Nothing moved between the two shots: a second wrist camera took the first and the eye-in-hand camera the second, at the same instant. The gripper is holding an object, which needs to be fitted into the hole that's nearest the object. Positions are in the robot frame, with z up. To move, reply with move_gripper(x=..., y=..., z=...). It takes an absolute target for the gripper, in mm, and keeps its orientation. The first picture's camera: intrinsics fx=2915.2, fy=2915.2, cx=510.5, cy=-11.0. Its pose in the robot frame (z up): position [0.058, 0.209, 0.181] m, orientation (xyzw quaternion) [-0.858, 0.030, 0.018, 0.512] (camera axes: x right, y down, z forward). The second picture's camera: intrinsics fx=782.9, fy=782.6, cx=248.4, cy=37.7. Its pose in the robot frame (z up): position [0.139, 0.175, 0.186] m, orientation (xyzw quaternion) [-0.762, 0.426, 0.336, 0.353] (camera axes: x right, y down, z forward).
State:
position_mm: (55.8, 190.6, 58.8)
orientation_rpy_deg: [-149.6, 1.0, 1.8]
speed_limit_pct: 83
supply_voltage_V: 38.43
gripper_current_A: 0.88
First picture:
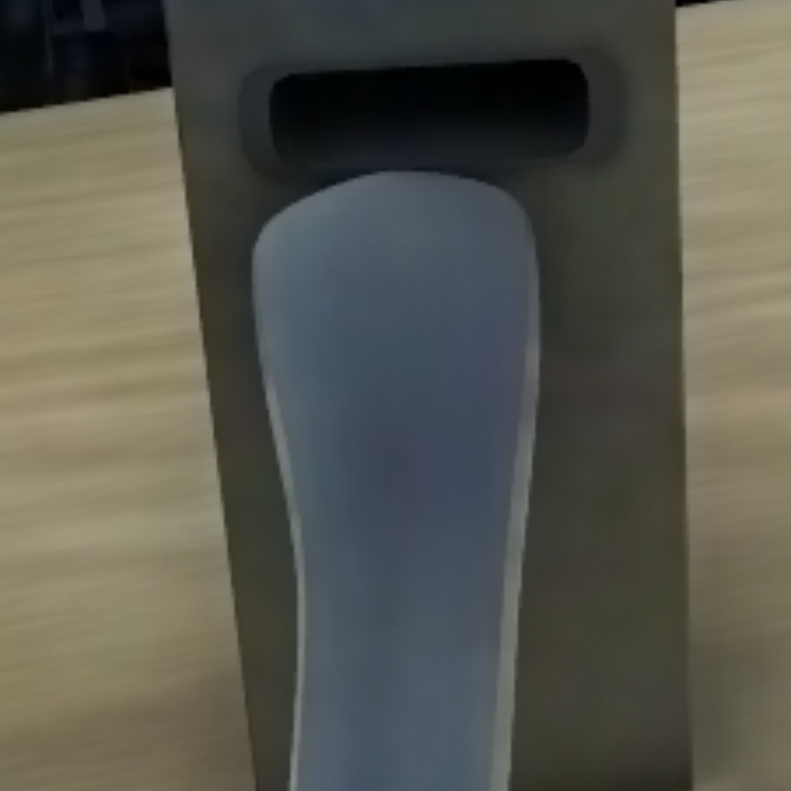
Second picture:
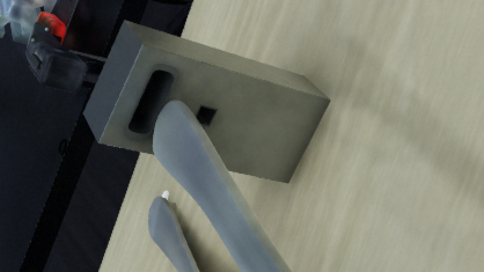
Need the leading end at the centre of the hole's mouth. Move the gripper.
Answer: move_gripper(x=58.9, y=193.8, z=62.8)
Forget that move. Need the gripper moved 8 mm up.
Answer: move_gripper(x=55.8, y=190.6, z=66.8)
